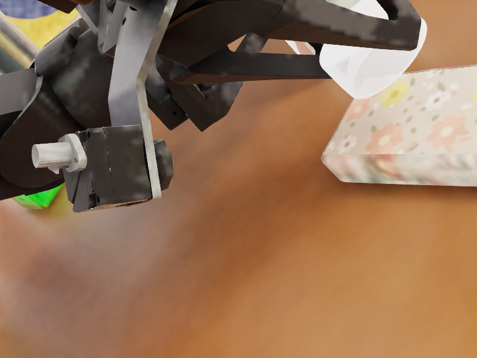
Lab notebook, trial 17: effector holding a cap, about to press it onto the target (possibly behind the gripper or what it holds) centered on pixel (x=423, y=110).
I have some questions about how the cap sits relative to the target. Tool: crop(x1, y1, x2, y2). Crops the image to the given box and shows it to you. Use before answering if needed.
crop(187, 0, 477, 290)
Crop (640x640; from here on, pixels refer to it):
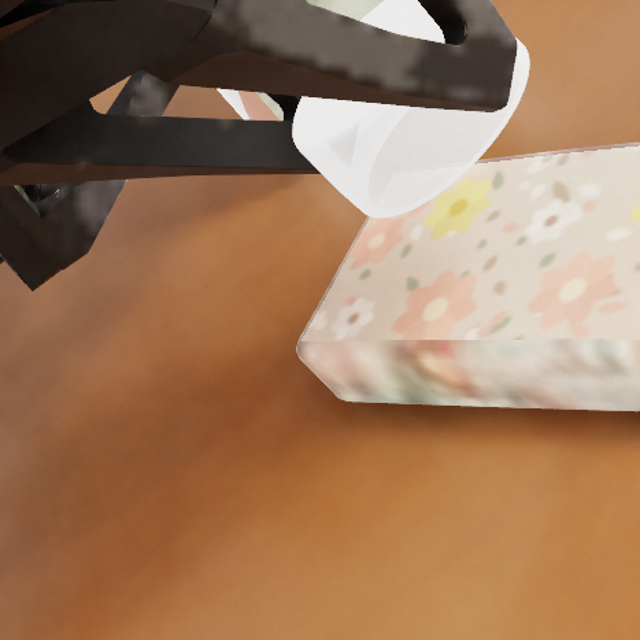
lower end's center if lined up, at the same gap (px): (435, 139)
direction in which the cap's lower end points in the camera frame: [0.74, 0.57, 0.36]
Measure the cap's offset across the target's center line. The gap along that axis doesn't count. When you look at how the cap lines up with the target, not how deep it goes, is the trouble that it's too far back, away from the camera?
Yes
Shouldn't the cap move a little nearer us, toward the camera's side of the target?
Yes
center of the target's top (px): (522, 243)
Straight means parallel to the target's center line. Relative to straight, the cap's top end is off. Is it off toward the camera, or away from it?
away
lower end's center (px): (441, 129)
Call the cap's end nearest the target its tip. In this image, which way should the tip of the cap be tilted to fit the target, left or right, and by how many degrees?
Left, 7 degrees
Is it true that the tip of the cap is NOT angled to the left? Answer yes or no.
yes
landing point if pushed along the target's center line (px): (527, 233)
